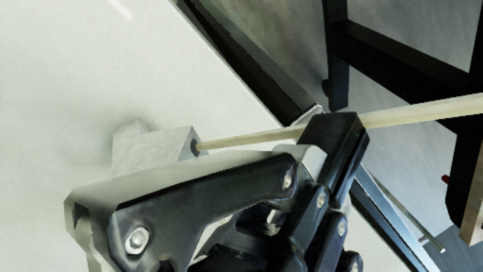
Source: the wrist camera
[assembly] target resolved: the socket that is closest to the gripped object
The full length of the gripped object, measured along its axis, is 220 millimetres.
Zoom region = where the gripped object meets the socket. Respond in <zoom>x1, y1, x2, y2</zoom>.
<zoom>150, 100, 250, 200</zoom>
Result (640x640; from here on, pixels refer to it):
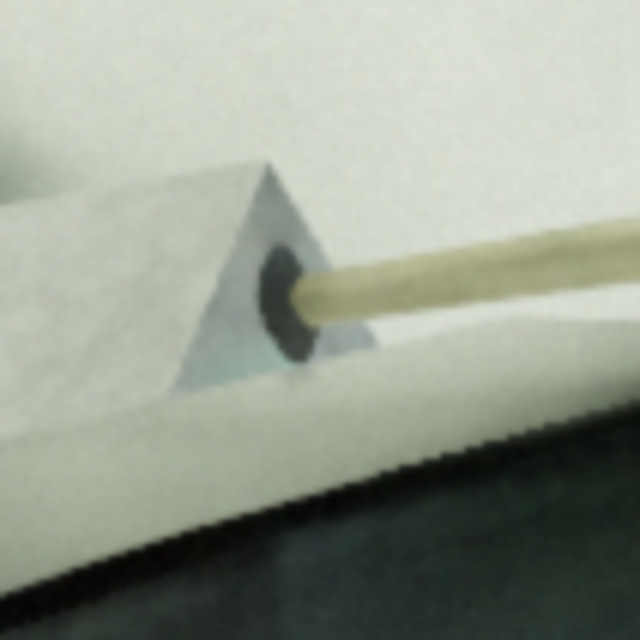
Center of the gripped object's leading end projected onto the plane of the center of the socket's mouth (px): (288, 304)
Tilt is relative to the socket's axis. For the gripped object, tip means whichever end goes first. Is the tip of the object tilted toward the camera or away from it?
away
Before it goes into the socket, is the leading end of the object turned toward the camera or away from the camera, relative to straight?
away
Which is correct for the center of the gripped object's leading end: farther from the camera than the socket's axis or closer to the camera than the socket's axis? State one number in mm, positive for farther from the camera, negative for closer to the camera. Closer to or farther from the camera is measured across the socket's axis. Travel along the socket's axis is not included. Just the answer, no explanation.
-0.2
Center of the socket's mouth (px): (289, 304)
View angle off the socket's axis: 60°
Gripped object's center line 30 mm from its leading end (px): (546, 265)
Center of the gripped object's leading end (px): (310, 301)
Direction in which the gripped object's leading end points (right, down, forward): [-0.76, 0.13, 0.63]
